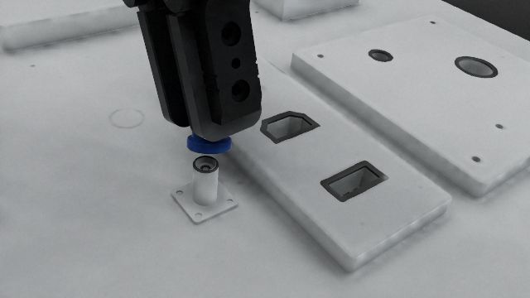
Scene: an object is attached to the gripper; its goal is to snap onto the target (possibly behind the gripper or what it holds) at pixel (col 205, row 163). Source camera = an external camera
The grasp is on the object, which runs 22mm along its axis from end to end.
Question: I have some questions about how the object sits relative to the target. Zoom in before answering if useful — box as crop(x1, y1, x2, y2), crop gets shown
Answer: crop(150, 110, 250, 210)
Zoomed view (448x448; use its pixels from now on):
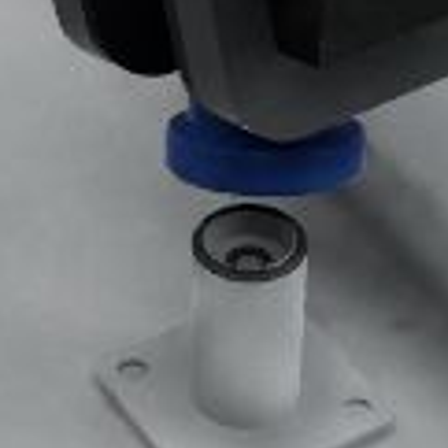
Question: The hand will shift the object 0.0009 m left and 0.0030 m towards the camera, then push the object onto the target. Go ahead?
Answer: Not yet. Tilt the object's tail end 23° towards the camera, pivoting on its leading end. Then make that move, and push it straight on.
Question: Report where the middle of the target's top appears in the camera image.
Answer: x=249, y=238
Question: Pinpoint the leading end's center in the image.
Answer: x=265, y=169
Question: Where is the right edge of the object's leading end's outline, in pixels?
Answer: x=365, y=171
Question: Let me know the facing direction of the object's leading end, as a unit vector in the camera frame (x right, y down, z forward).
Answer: [-0.05, 0.96, 0.28]
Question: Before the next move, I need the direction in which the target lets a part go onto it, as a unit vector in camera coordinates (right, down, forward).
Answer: [-0.10, 0.77, 0.63]
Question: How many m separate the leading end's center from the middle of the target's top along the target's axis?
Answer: 0.0041 m
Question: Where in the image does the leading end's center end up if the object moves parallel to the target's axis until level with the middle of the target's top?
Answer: x=263, y=212
